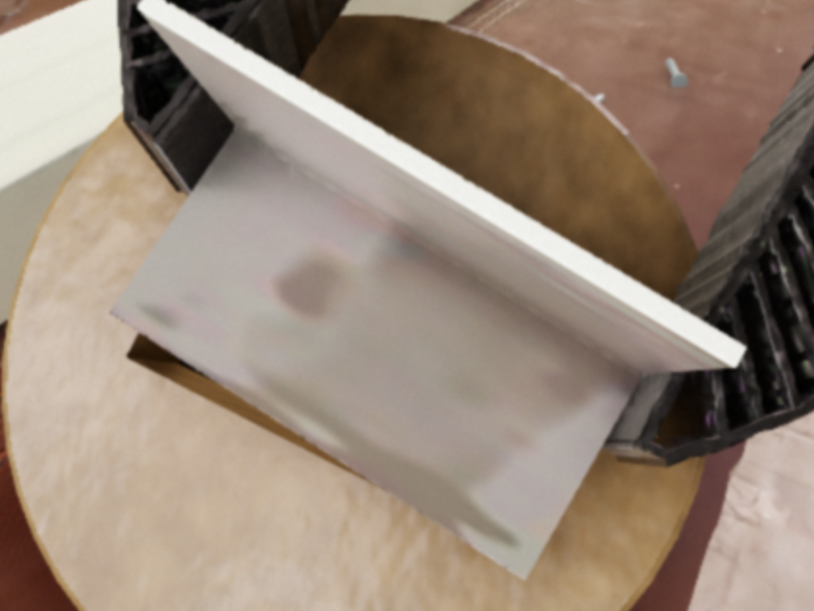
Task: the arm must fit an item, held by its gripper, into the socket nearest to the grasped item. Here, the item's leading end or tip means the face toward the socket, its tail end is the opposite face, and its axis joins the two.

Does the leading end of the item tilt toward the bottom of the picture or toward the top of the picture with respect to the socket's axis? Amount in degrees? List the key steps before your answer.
Leading end at (379, 337)
30 mm back along its center line: (349, 317)
If it were straight, that would be at (330, 311)
The difference has a component of 6.0 px toward the bottom of the picture
At about 11.6 px/mm, that's 6.0 / 11.6 = 0.5 mm
Its tail end leans asin(0.5 / 30) = 1° that way, so its leading end points toward the top of the picture
So: Up, 1 degree
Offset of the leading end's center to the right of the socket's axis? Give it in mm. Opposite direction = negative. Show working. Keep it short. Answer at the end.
Leading end at (379, 337), socket at (350, 349)
Gap along the axis ≈ 22.9 mm
Pushed straight in, it lands at (401, 349)
Its miss has a component of 51.1 px to the right
Scale that way ≈ 6.76 px/mm
Offset = 51.1 / 6.76 = 7.6 mm
So: 7.6
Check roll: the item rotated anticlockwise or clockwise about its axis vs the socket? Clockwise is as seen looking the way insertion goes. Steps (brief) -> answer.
Across its leading end, its midline runs from (313, 442) to (442, 236)
Matched to the socket, that would run from (324, 448) to (432, 231)
So it's rolled about 6° clockwise
So: Clockwise
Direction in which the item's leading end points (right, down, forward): [0.00, 0.17, 0.98]
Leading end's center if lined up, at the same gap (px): (317, 337)
